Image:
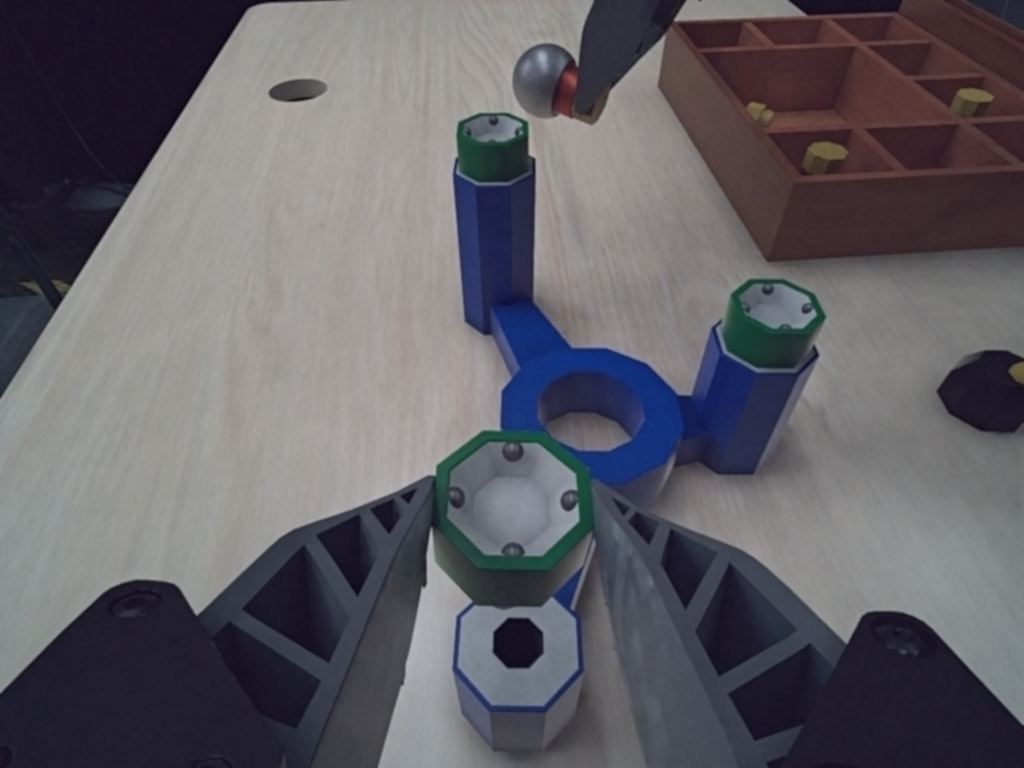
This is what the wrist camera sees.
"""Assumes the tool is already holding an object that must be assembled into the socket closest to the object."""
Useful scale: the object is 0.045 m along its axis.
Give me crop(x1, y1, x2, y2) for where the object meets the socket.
crop(370, 400, 660, 690)
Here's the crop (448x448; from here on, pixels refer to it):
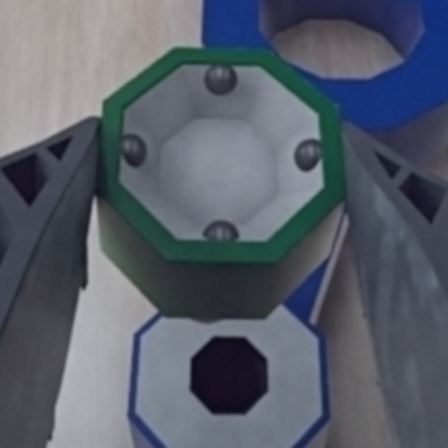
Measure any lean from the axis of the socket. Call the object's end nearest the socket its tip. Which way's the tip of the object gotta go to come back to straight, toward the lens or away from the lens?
Toward
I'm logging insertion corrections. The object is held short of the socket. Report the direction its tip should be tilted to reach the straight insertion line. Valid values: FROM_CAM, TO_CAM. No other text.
TO_CAM
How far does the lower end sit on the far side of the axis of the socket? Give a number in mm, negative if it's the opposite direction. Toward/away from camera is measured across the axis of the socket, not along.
0
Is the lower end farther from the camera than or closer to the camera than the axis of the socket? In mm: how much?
0 mm
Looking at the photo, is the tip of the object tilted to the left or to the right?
To the left.
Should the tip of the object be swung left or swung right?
It should be swung right.
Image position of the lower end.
[206, 294]
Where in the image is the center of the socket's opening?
[228, 374]
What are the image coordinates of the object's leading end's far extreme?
[206, 262]
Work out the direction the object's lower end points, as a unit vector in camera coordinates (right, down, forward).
[-0.05, 0.65, 0.76]
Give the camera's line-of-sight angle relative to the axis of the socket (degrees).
21
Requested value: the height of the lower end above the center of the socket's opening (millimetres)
33
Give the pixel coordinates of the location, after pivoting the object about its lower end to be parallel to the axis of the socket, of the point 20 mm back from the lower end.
[204, 231]
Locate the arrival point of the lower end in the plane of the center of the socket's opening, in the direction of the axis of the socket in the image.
[209, 376]
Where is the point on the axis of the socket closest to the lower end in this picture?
[228, 292]
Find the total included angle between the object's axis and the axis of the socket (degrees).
4
